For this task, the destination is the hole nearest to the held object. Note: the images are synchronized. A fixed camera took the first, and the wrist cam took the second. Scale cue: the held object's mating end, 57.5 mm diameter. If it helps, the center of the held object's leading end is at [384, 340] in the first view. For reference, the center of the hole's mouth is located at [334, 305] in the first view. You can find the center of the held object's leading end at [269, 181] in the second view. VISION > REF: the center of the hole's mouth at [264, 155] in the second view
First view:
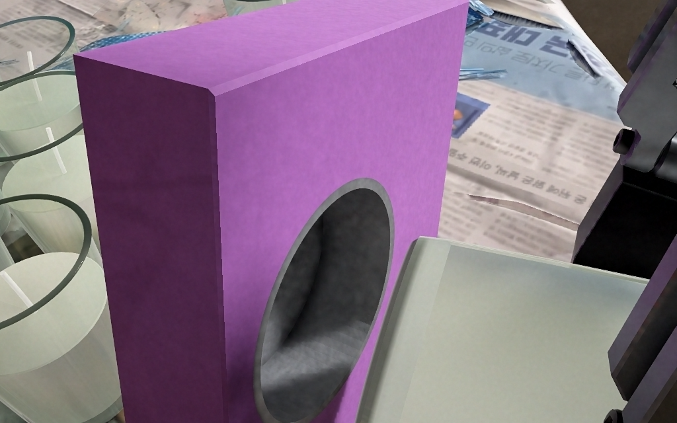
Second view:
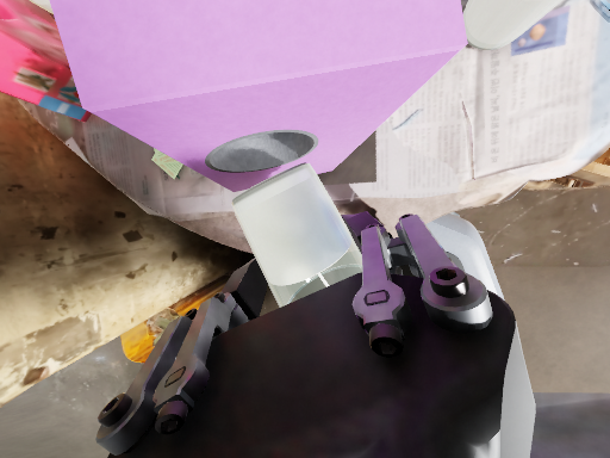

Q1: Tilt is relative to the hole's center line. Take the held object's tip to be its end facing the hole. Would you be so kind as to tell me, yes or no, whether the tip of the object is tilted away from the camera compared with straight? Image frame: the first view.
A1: No
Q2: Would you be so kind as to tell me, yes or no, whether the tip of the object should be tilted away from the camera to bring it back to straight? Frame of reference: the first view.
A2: Yes
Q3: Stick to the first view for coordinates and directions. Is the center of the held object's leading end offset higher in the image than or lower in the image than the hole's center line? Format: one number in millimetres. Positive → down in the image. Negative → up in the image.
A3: 3
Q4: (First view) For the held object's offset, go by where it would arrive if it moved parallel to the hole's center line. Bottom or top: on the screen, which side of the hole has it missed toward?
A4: bottom
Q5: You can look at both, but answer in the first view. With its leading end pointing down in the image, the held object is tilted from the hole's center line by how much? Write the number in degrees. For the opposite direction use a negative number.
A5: 4.2
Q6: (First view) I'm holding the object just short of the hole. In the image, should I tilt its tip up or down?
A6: Up
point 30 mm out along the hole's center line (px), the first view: [447, 350]
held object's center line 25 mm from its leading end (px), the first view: [487, 373]
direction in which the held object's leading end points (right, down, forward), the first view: [-0.94, -0.27, 0.18]
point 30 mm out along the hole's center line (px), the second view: [276, 205]
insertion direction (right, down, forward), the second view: [-0.23, -0.97, -0.07]
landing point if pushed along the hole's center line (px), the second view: [263, 157]
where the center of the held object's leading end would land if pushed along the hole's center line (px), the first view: [332, 318]
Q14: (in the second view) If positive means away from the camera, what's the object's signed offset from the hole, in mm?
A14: +4 mm
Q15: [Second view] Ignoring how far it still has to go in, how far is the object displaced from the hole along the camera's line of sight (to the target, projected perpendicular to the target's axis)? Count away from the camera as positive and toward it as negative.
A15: +4 mm
